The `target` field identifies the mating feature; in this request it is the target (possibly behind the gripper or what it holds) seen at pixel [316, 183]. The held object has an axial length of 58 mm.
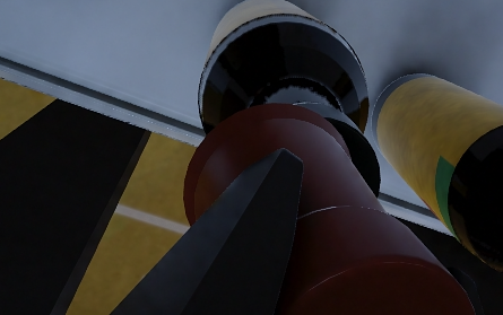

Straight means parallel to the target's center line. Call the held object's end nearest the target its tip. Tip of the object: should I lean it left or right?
Right.

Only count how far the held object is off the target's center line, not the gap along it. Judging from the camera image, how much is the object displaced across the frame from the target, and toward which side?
10.1 mm toward the left

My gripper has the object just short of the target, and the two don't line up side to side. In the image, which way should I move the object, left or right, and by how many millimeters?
Right, 10.1 mm

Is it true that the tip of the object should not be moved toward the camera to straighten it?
Yes

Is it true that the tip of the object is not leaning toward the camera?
No

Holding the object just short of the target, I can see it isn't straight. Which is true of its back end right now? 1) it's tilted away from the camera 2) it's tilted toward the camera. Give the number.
1

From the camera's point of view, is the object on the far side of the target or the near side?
The near side

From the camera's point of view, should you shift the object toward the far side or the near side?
The far side
